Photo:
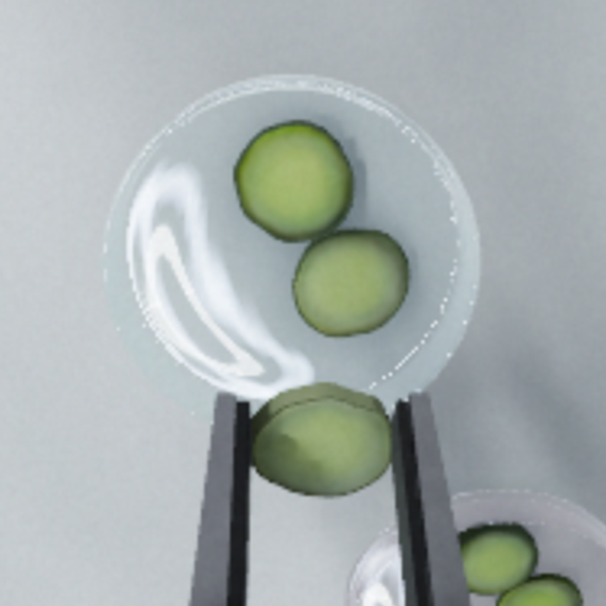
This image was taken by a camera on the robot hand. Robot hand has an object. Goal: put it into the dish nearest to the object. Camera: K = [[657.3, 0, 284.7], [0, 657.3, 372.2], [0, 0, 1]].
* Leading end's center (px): (318, 433)
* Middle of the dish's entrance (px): (290, 286)
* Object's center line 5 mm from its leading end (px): (320, 449)
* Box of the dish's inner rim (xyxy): [109, 89, 472, 437]
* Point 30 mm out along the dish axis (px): (290, 335)
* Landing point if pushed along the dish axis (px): (313, 358)
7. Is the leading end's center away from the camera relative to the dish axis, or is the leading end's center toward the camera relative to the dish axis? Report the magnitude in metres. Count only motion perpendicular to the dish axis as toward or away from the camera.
Away, 0.0214 m
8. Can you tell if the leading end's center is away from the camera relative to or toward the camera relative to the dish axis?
Away
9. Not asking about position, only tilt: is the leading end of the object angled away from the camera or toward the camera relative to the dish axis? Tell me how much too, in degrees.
Toward, 10°
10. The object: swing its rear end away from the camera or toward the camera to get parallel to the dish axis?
Toward
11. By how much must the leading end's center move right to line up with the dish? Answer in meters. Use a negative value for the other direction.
-0.0053
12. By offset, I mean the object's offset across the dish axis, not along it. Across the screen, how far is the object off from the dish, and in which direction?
5.3 mm to the right
